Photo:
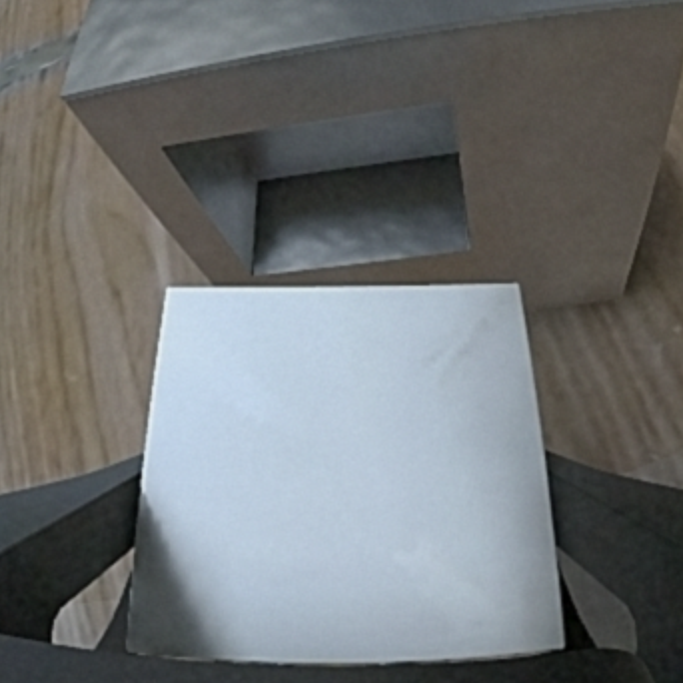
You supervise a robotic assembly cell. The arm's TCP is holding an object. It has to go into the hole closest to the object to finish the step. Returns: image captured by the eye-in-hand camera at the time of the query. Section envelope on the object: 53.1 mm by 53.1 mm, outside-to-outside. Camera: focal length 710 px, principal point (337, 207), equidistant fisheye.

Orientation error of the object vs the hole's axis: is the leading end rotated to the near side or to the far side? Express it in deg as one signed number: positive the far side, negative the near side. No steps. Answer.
+6
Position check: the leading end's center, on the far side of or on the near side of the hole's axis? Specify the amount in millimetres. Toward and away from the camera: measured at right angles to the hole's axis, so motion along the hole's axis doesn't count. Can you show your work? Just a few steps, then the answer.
Leading end at (344, 363), hole at (333, 204)
Gap along the axis ≈ 37.6 mm
Pushed straight in, it lands at (340, 188)
Its miss has a component of 15.6 px to the near side
Scale that way ≈ 2.66 px/mm
Offset = 15.6 / 2.66 = 5.9 mm
=> near side, 5.9 mm
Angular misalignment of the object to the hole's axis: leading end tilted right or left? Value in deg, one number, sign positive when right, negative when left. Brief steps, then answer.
Leading end at (344, 363)
50 mm back along its center line: (346, 648)
If it were straight, that would be at (349, 648)
The difference has a component of 3.3 px left
At about 6.44 px/mm, that's 3.3 / 6.44 = 0.5 mm
Its rear end leans asin(0.5 / 50) = 1° that way, so its leading end points right
=> +1
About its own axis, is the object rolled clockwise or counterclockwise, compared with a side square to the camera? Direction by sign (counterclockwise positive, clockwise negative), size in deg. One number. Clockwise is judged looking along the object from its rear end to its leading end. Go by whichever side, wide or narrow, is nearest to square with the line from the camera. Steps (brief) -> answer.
Across its leading end, its midline runs from (197, 362) to (490, 359)
Square to the camera, that would run from (197, 362) to (490, 359)
So it's rolled about 0°
=> 0
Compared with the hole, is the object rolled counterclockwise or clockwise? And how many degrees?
clockwise, 12°
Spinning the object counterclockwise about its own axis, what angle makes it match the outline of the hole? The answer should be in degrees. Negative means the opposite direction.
+12
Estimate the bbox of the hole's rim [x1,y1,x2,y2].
[160, 100, 471, 275]
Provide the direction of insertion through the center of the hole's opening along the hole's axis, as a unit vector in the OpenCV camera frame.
[-0.01, -0.84, 0.54]
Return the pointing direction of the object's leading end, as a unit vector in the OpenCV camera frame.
[0.00, -0.79, 0.62]
